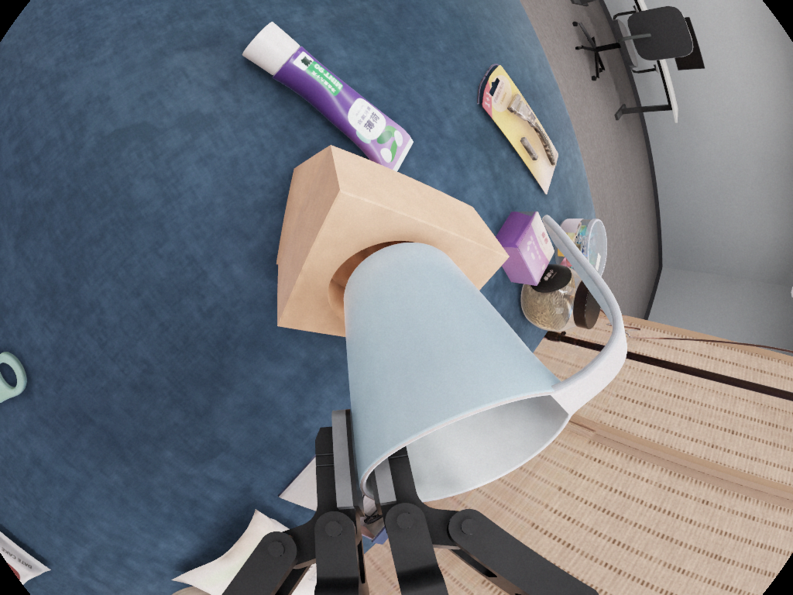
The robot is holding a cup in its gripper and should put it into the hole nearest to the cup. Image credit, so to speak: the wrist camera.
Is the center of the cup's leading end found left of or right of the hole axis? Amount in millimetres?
Right, 6.5 mm

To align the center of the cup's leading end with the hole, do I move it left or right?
Left

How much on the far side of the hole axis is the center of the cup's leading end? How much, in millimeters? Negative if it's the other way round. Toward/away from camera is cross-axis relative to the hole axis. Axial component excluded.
-3.4

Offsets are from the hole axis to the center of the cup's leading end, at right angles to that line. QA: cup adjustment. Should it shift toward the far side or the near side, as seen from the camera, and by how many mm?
Far side, 3.4 mm

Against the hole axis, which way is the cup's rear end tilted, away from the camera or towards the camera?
Towards

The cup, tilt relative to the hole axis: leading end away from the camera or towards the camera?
Away
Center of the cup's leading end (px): (402, 292)
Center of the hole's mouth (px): (389, 289)
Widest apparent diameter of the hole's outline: 122 px
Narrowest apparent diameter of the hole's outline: 83 px
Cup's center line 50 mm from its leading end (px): (429, 359)
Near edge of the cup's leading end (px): (386, 245)
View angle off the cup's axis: 40°
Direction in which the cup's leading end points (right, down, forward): [-0.23, -0.60, 0.76]
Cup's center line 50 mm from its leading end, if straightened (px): (428, 370)
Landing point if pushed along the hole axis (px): (398, 282)
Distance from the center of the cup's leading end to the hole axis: 7.3 mm
